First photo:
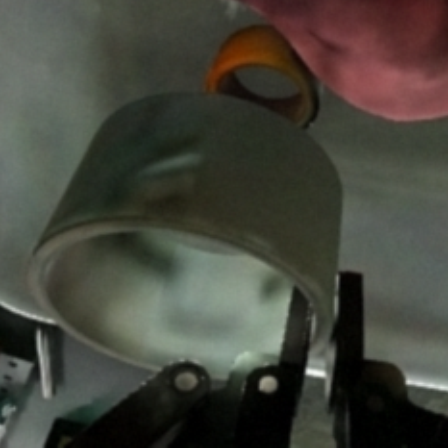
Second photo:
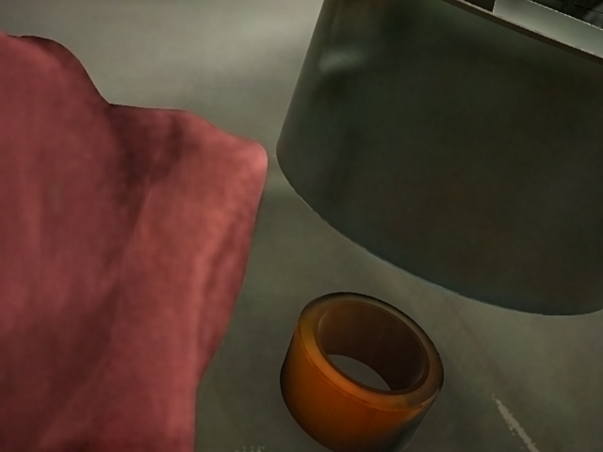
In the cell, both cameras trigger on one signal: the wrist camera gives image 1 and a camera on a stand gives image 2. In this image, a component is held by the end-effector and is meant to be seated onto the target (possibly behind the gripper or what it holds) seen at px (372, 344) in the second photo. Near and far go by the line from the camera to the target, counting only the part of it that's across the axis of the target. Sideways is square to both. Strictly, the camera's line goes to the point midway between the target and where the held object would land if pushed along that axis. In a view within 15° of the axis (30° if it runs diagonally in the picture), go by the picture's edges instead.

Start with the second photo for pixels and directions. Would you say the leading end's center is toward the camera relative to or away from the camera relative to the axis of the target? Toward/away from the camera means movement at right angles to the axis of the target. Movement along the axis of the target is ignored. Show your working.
The second photo: leading end at [446, 200], target at [372, 344]
The first photo: leading end at [217, 190], target at [261, 100]
Let g be the gap along the axis, d the offset away from the second photo's camera, and s the offset to the right in the second photo
s ≈ 1.9 mm
In the second photo it looks 38.8 mm out along the axis: 0.77 g + 0.64 d = 38.8
In the first photo it looks -4.4 mm across the axis (right is positive): 0.87 d - 0.5 s = -4.4
Solving: g = 53.7 mm, d = -4.0 mm
Final answer: Toward

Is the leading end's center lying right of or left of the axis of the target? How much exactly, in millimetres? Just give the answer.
Right, 1.9 mm

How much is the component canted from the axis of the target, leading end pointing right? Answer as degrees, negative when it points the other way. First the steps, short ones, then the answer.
Leading end at [446, 200]
30 mm back along its center line: [504, 85]
If it were straight, that would be at [499, 85]
The difference has a component of 4.3 px right
At about 4.7 px/mm, that's 4.3 / 4.7 = 0.9 mm
Its back end leans asin(0.9 / 30) = 2° that way, so its leading end points left
Final answer: -2

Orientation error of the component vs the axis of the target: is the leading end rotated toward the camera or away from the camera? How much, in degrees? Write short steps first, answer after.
Leading end at [446, 200]
30 mm back along its center line: [504, 85]
If it were straight, that would be at [499, 85]
The difference has a component of 2.7 px away from the camera
At about 1.17 px/mm, that's 2.7 / 1.17 = 2.3 mm
Its back end leans asin(2.3 / 30) = 4° that way, so its leading end points toward the camera
Final answer: Toward, 4°
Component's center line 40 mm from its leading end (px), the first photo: [187, 296]
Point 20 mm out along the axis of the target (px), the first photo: [251, 131]
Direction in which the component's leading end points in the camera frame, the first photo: [0.08, -0.70, 0.71]
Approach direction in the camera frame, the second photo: [-0.26, 0.81, 0.53]
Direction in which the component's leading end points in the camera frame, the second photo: [-0.31, 0.82, 0.47]
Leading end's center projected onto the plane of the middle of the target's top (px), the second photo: [374, 355]
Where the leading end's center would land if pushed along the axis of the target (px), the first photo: [251, 96]

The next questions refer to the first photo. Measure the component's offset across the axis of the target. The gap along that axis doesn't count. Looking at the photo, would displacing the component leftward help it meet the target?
No
